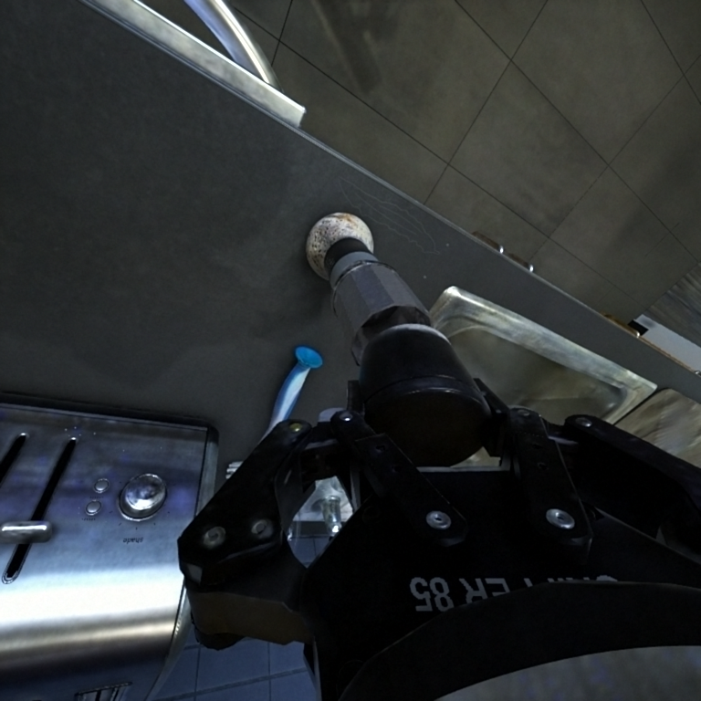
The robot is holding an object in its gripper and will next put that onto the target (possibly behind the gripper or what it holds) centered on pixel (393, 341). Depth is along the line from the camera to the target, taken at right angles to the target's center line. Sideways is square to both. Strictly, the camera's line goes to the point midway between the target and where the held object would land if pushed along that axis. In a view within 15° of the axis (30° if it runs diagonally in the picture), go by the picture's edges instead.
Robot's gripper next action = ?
Swing the object's back end 11° right and 6° away from the camera, pivoting on its leading end. Move the object 1 mm left and 9 mm towards the camera. Then push it straight on.
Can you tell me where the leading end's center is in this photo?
[405, 360]
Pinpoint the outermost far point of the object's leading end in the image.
[420, 388]
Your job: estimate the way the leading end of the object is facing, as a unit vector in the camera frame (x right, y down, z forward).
[0.00, -0.63, 0.78]
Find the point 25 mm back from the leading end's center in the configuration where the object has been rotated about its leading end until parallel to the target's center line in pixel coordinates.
[424, 392]
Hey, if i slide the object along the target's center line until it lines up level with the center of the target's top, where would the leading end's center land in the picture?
[400, 350]
